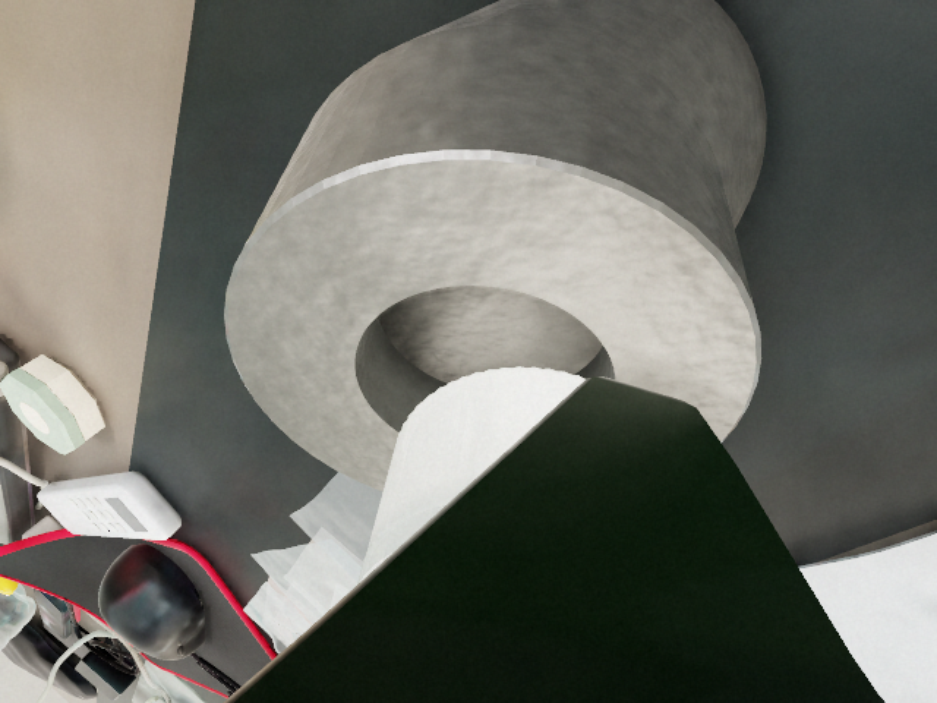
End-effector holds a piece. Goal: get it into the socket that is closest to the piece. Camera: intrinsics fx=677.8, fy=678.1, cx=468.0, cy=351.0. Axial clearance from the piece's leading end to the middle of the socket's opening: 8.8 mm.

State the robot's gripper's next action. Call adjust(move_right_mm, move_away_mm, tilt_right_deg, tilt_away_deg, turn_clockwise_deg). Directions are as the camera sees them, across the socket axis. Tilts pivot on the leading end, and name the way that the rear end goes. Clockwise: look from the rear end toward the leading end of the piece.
adjust(-6.1, -2.3, 0, 6, 0)
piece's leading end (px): [526, 461]
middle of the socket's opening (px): [483, 386]
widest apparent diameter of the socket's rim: 262 px
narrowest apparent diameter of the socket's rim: 173 px
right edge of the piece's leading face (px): [662, 474]
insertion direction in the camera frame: [0.11, -0.73, 0.67]
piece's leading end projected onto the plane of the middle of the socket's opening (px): [530, 402]
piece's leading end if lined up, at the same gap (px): [475, 444]
